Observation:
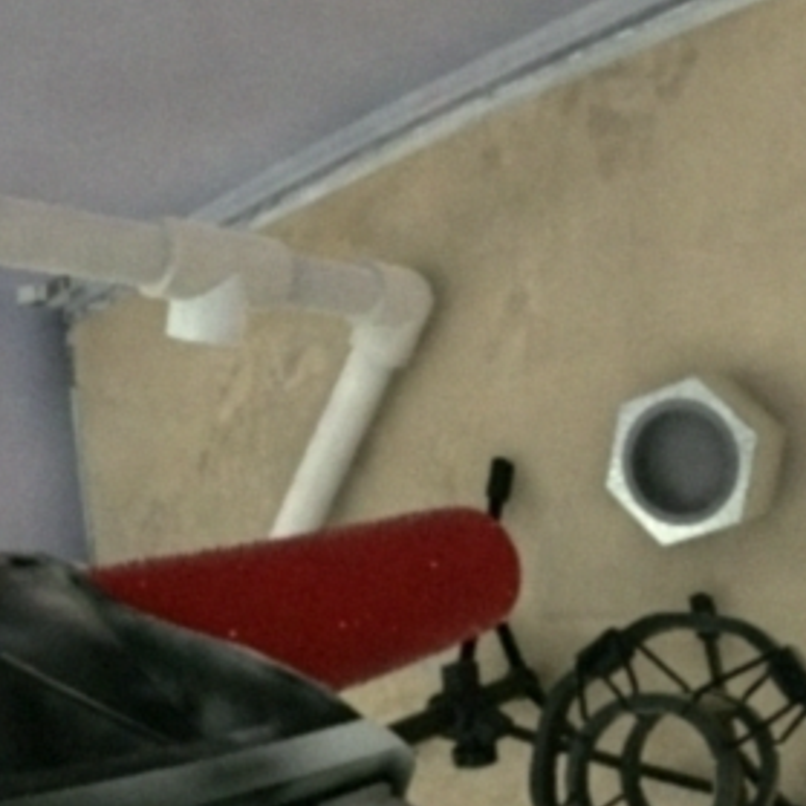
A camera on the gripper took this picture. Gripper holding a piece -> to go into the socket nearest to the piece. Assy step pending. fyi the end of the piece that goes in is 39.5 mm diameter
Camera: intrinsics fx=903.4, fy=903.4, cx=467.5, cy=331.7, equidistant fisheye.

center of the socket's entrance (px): (679, 462)
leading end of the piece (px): (466, 569)
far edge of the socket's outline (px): (632, 473)
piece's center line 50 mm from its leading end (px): (355, 602)
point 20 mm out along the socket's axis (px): (659, 465)
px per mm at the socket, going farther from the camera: 2.2
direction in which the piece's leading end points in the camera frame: [0.54, 0.05, 0.84]
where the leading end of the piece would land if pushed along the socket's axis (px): (660, 516)
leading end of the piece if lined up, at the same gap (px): (490, 492)
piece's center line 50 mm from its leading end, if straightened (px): (346, 598)
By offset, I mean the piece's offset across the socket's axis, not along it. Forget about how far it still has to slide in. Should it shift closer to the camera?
Yes
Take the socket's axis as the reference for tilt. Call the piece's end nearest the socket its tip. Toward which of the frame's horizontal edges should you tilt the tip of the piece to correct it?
Toward the bottom edge
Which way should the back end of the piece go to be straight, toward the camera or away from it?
Away from the camera, by 3.4°.
